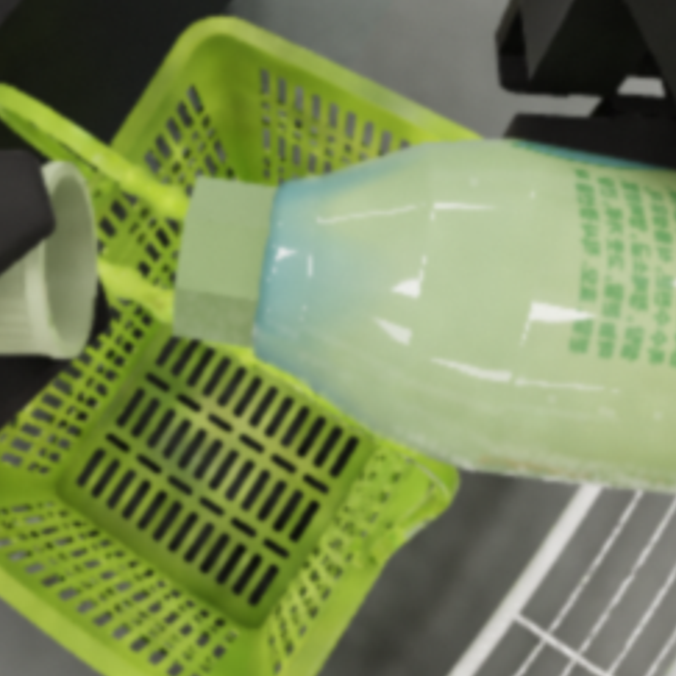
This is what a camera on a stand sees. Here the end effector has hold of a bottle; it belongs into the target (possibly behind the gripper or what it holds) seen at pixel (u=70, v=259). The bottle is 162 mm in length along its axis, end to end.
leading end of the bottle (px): [187, 257]
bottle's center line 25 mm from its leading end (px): [343, 281]
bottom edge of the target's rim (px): [72, 346]
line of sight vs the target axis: 73°
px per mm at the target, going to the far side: 1.7
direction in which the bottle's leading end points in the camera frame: [-0.98, -0.15, 0.12]
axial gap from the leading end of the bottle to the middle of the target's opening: 19 mm
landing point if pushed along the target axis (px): [70, 259]
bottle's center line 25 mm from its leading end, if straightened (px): [345, 254]

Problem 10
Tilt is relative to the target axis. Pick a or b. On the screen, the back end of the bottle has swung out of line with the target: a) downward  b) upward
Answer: a
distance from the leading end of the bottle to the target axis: 0 mm
